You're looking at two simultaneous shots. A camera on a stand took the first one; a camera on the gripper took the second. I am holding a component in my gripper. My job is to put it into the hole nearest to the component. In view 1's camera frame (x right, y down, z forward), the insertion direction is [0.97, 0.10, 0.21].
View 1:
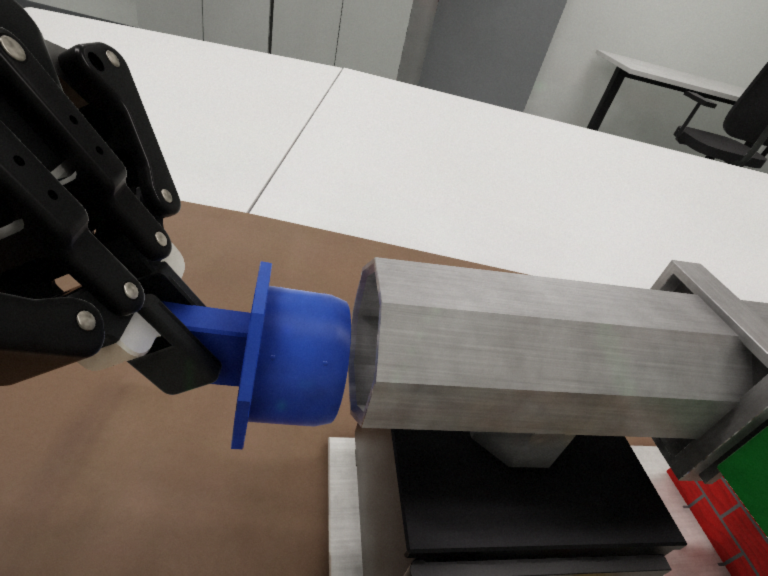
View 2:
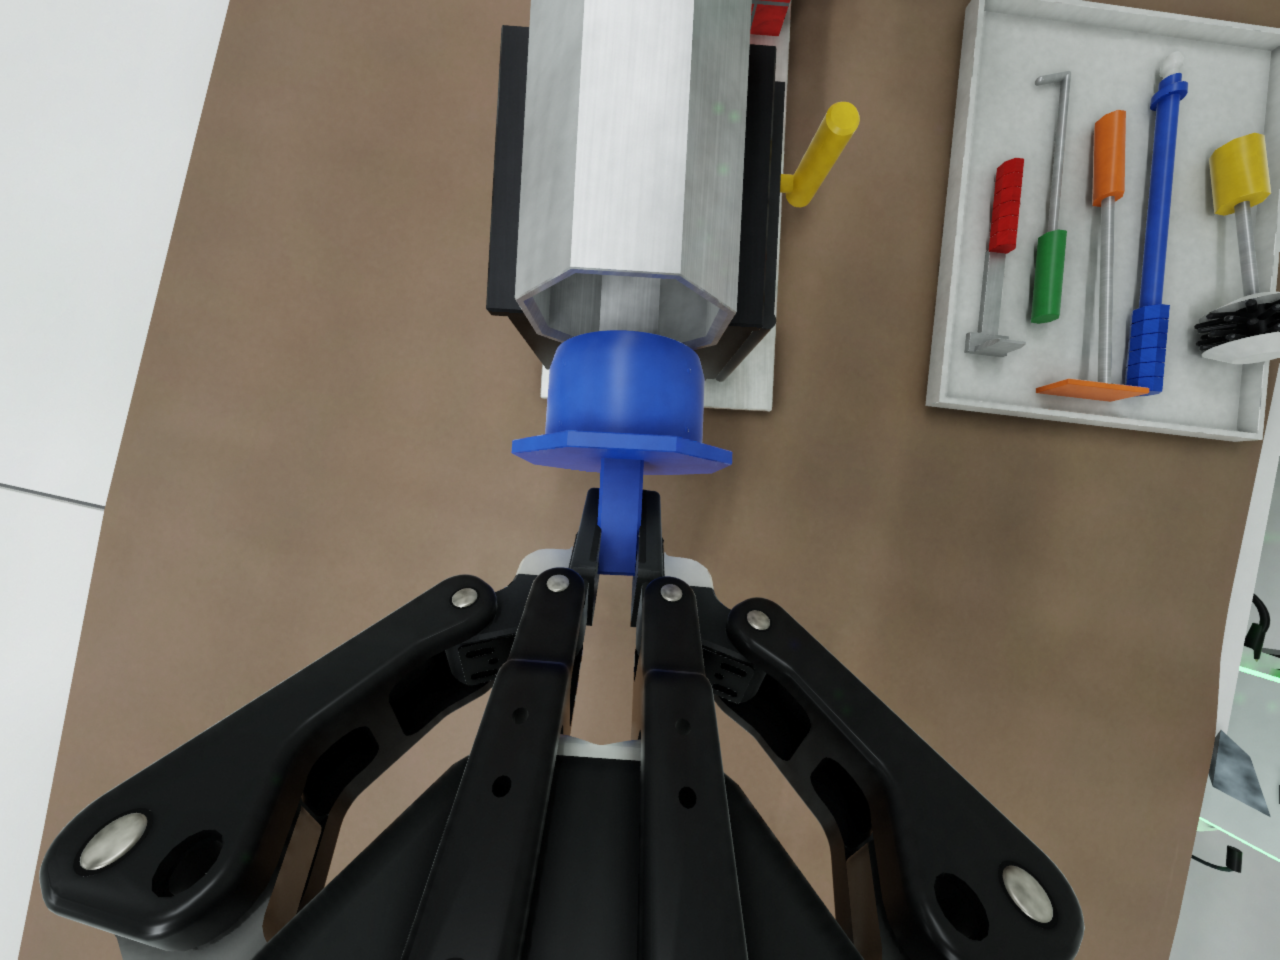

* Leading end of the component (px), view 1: (337, 360)
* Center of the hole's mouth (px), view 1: (361, 339)
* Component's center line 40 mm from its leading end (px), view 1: (226, 348)
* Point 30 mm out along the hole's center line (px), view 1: (278, 333)
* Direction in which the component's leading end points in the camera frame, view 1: [0.96, 0.15, 0.25]
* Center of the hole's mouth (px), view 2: (626, 324)
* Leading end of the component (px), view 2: (628, 362)
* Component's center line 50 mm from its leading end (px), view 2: (620, 519)
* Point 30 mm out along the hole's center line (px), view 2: (621, 427)
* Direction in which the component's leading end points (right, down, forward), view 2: [0.05, -1.00, 0.08]
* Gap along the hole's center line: 7 mm
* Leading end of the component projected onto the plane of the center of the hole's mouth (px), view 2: (629, 338)
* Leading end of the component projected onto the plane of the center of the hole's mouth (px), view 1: (356, 361)
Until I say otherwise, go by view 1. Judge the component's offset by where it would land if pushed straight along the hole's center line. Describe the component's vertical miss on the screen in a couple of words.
Too far down
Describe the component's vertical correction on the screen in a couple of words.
Move it up
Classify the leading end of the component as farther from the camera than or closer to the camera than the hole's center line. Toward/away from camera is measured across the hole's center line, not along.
Farther
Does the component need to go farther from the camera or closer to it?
Closer to the camera, by 8 mm.
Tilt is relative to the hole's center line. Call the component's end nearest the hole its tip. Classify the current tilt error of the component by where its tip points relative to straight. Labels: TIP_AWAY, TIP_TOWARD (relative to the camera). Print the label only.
TIP_AWAY
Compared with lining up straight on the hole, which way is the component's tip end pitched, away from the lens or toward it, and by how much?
Away from the lens, 3°
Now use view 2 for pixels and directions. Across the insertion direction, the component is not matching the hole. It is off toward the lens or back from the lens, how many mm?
Back from the lens, 11 mm.
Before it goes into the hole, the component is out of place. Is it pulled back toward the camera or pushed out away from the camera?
Pushed out
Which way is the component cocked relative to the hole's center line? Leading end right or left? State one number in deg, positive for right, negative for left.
0
